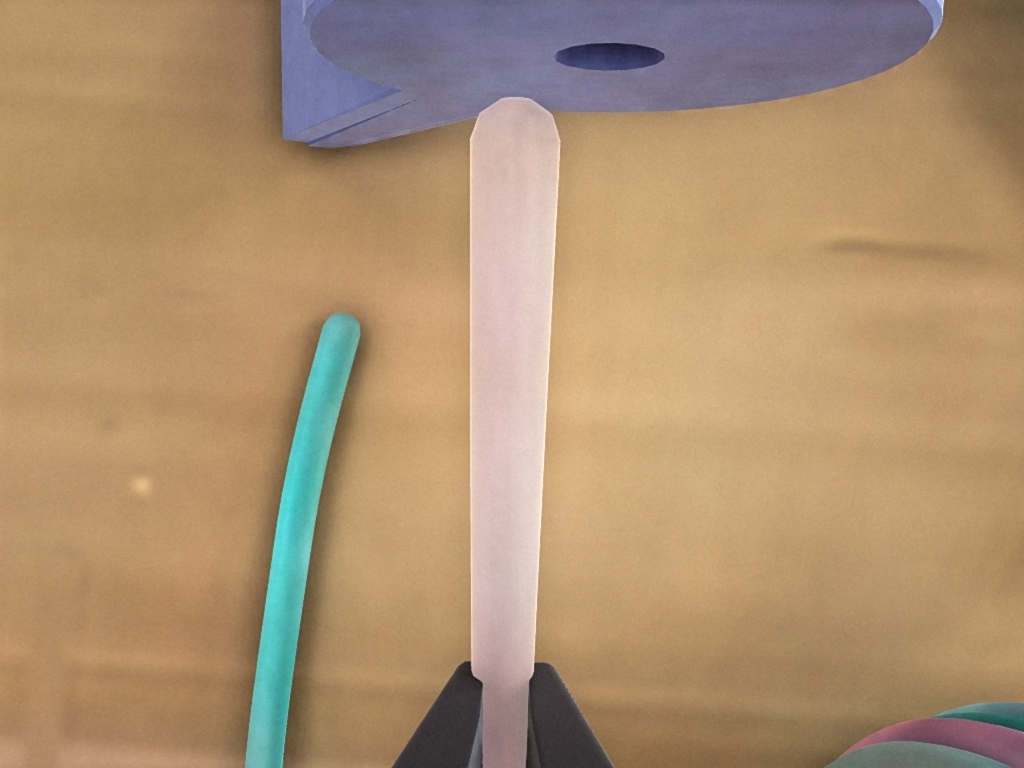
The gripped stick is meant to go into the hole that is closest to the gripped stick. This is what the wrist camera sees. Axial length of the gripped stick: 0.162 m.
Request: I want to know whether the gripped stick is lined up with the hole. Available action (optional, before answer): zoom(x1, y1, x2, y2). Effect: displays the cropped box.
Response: zoom(280, 0, 730, 450)
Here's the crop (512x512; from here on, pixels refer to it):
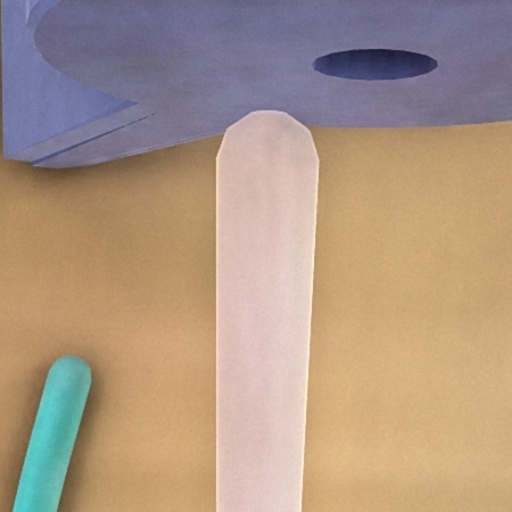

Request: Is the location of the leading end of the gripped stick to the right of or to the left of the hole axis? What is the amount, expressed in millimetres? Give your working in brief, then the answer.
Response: Leading end at [268, 113], hole at [374, 65]
Gap along the axis ≈ 4.7 mm
Pushed straight in, it lands at [270, 46]
Its miss has a component of 104.8 px left
Scale that way ≈ 13.32 px/mm
Offset = 104.8 / 13.32 = 7.9 mm
Answer: Left, 7.9 mm

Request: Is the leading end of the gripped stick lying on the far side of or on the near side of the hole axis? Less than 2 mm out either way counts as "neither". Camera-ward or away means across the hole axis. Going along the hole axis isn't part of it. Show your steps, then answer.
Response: Leading end at [268, 113], hole at [374, 65]
Gap along the axis ≈ 4.7 mm
Pushed straight in, it lands at [270, 46]
Its miss has a component of 18.0 px to the near side
Scale that way ≈ 3.49 px/mm
Offset = 18.0 / 3.49 = 5.2 mm
Answer: Near side

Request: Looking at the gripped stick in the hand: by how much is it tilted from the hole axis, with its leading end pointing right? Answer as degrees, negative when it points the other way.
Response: 1

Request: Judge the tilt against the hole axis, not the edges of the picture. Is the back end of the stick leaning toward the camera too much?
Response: No
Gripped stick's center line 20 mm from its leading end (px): [264, 360]
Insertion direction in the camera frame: [0.02, -0.99, -0.13]
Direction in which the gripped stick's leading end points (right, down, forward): [0.02, -0.87, -0.50]
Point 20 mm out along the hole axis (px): [365, 324]
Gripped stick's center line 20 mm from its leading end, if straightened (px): [262, 385]
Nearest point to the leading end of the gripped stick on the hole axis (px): [372, 128]
